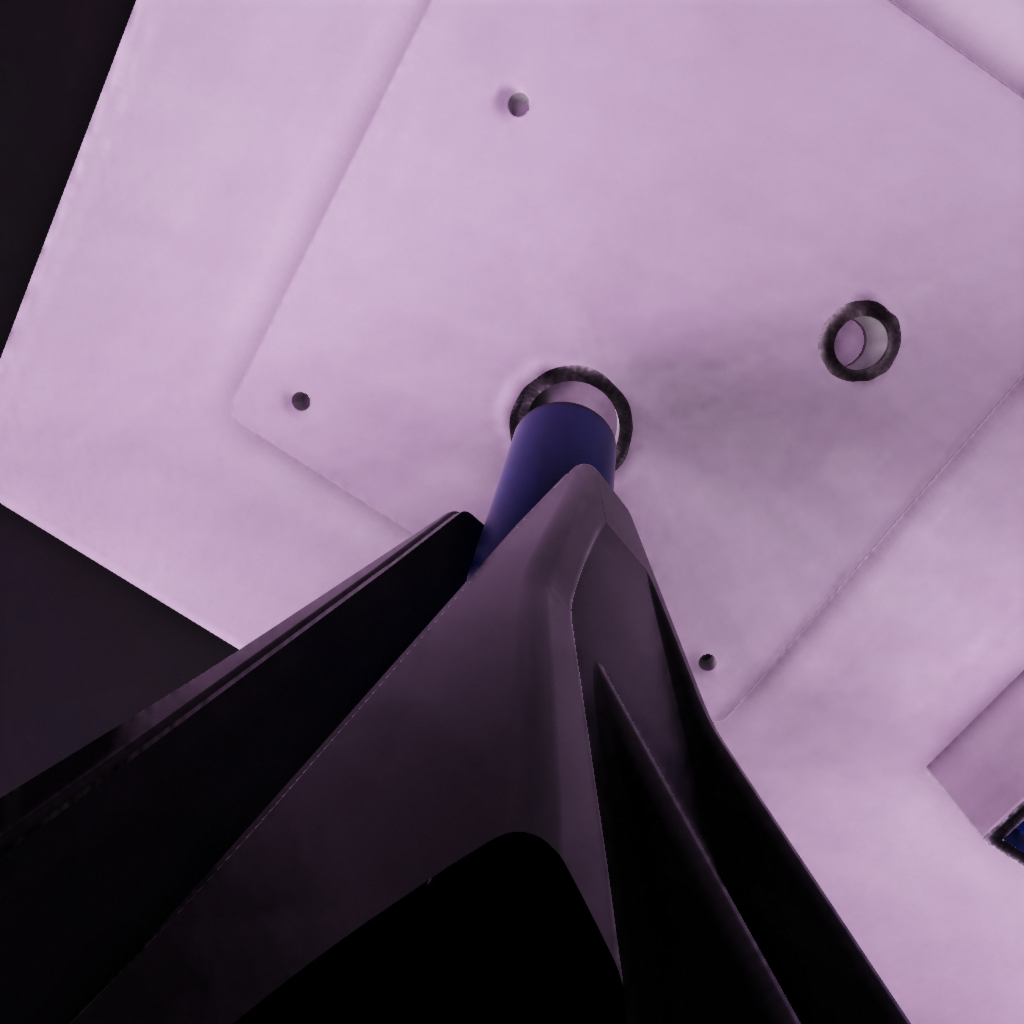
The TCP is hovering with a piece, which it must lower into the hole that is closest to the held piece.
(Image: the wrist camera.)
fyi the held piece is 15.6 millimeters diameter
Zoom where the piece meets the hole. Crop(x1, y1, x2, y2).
crop(450, 310, 680, 540)
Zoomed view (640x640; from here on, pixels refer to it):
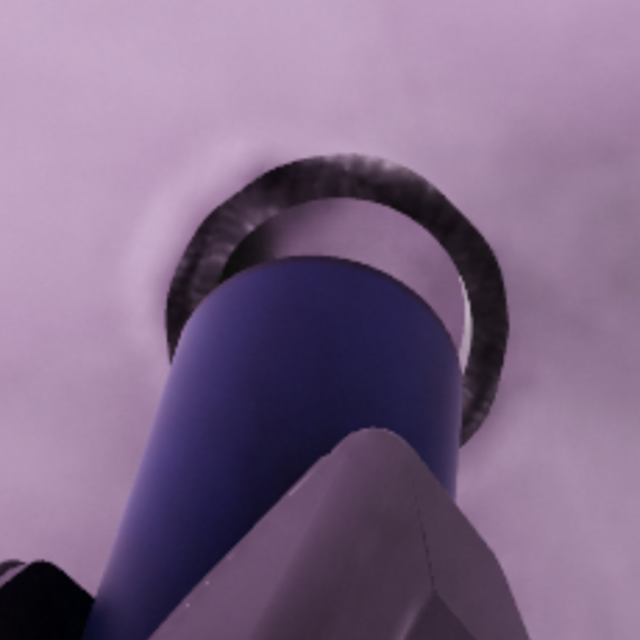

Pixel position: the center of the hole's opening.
[337, 333]

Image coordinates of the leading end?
[317, 382]

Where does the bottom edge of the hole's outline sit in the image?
[334, 464]

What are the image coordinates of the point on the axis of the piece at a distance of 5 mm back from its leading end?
[307, 430]

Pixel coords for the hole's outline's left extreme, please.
[204, 331]

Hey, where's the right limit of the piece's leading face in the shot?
[463, 389]

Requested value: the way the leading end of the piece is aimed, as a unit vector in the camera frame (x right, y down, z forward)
[0.16, -0.58, 0.80]

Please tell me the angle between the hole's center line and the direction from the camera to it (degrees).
7.7

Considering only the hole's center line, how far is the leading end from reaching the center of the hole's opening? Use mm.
Can't tell exactly when looking along the axis: roughly 9 to 22 mm. A side view would help.

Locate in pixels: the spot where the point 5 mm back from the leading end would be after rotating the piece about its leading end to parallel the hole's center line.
[315, 398]

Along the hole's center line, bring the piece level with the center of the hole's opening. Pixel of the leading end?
[323, 336]

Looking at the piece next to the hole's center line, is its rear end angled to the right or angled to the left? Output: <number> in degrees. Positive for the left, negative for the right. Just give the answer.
3.9

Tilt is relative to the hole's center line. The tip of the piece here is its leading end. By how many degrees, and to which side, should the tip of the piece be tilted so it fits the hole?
3.9° to the left

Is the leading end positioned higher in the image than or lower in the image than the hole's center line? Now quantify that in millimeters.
0.2 mm lower

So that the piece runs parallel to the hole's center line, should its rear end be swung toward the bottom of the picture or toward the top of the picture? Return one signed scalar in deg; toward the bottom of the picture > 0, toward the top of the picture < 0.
-20.8

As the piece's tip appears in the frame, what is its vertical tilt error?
Tip tilted up
